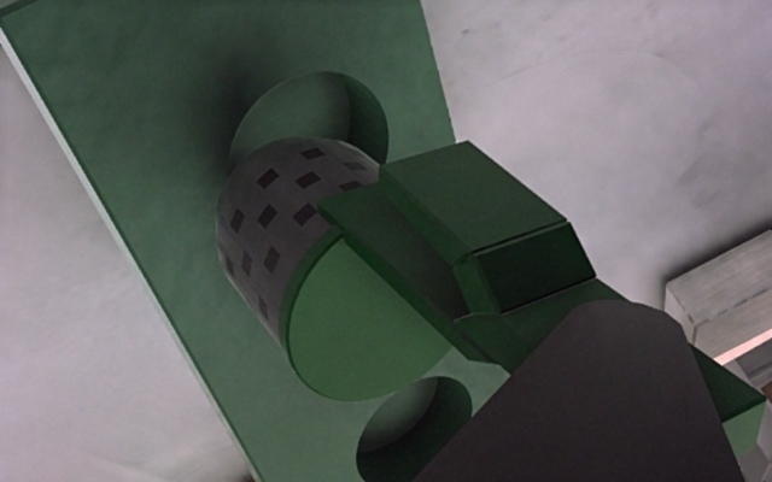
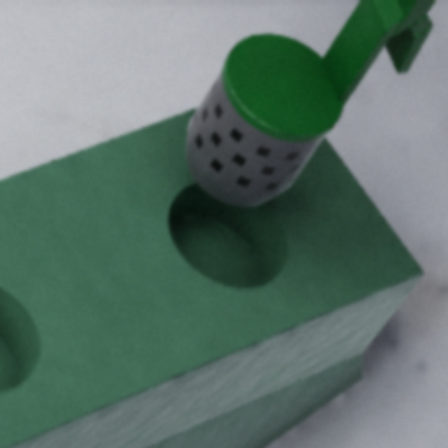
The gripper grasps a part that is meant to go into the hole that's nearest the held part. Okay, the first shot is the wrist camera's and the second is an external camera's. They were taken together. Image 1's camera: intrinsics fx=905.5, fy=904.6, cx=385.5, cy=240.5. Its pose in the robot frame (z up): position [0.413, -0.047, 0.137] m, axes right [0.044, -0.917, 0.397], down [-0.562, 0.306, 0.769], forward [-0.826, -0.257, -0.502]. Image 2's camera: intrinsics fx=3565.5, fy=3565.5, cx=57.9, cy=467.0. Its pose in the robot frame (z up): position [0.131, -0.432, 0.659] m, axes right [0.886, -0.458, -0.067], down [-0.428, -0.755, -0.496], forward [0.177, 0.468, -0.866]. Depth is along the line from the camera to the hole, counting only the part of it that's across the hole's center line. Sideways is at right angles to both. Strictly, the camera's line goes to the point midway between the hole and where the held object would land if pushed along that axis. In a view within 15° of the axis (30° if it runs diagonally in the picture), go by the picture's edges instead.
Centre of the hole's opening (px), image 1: (312,157)
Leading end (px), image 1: (286,206)
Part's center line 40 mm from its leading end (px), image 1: (451,370)
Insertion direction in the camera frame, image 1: [-0.51, -0.44, 0.74]
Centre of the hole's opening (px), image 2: (228,234)
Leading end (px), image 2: (231,166)
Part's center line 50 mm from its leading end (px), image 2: (332,12)
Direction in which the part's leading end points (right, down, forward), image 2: [-0.34, 0.52, 0.78]
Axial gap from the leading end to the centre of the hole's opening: 10.7 mm
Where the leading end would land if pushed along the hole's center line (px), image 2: (211,197)
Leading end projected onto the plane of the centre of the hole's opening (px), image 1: (254,176)

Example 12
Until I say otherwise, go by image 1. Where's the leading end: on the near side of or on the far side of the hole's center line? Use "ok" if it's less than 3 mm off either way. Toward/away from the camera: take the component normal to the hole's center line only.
Near side

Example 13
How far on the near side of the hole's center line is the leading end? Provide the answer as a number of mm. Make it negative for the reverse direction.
5.3

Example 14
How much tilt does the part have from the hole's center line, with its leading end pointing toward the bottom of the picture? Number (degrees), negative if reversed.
-1
